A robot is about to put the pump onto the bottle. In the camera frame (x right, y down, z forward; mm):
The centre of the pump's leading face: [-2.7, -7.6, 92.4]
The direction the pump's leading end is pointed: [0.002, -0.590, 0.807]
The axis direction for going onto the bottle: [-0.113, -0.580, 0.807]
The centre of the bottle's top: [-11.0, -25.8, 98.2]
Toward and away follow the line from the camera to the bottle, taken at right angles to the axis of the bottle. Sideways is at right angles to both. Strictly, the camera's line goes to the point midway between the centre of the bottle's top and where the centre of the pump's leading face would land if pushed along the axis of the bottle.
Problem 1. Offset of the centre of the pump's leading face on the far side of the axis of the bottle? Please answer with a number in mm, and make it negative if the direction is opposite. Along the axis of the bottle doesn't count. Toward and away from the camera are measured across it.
11.8

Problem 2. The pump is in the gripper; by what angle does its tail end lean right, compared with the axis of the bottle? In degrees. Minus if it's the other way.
-6.6

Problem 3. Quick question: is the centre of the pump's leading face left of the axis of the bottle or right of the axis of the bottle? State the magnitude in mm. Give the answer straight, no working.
right, 5.7 mm
